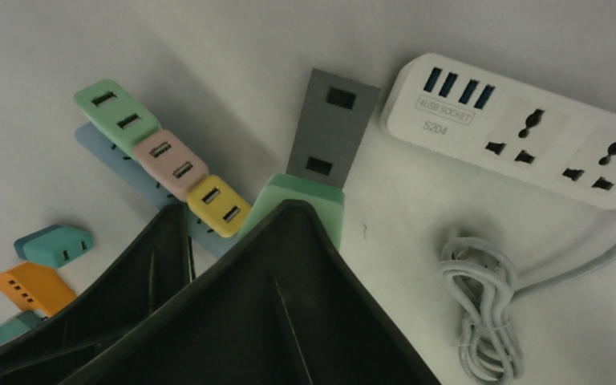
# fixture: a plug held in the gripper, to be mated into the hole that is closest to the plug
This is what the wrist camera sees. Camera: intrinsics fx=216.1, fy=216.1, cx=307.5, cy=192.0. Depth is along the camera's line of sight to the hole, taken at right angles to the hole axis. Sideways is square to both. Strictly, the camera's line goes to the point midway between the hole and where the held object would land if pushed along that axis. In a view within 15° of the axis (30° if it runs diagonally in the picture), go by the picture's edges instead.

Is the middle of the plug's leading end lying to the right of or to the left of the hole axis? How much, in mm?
0.6 mm left

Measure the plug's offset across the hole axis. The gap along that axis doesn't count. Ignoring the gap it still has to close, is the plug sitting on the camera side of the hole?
No

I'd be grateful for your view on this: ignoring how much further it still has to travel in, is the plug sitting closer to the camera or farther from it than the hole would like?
farther

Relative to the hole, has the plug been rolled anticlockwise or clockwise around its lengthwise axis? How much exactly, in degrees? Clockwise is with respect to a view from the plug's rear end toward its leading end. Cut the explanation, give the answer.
3° anticlockwise

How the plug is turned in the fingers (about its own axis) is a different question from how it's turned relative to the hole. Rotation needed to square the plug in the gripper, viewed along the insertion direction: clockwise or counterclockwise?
Clockwise

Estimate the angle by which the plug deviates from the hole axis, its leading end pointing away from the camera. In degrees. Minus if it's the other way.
-14

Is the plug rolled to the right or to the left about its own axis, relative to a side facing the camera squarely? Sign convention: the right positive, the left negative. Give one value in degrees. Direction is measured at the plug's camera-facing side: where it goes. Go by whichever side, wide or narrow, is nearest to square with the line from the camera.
-4
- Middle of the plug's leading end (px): x=310, y=182
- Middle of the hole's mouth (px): x=318, y=166
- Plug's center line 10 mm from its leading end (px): x=307, y=191
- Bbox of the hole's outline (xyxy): [305, 155, 332, 176]
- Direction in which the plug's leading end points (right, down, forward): [0.19, -0.59, 0.79]
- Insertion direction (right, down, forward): [0.15, -0.37, 0.92]
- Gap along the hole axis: 18.0 mm
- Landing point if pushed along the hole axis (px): x=314, y=174
